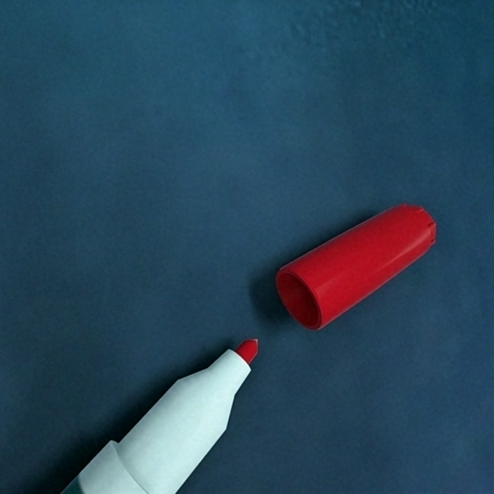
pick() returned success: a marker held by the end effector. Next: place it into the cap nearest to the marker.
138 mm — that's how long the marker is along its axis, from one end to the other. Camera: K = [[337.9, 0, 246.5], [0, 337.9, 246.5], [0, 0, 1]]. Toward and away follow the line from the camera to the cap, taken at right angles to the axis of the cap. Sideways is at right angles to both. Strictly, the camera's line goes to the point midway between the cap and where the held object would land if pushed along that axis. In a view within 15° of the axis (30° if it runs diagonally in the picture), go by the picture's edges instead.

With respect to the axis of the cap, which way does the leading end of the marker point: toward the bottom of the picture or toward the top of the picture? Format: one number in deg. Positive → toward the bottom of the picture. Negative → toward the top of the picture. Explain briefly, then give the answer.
Leading end at (257, 338)
30 mm back along its center line: (159, 453)
If it were straight, that would be at (135, 418)
The difference has a component of 42.6 px toward the bottom of the picture
At about 5.36 px/mm, that's 42.6 / 5.36 = 7.9 mm
Its back end leans asin(7.9 / 30) = 15° that way, so its leading end points toward the top of the picture
So: -15

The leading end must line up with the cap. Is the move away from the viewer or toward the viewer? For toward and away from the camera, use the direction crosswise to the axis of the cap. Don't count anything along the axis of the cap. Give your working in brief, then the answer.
Leading end at (257, 338), cap at (297, 299)
Gap along the axis ≈ 12.3 mm
Pushed straight in, it lands at (297, 312)
Its miss has a component of 6.7 px away from the viewer
Scale that way ≈ 1.79 px/mm
Offset = 6.7 / 1.79 = 3.7 mm
So: Toward
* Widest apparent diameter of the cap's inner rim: 61 px
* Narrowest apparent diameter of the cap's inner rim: 27 px
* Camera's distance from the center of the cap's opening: 8.3 cm
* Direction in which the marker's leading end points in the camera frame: [0.65, -0.62, 0.44]
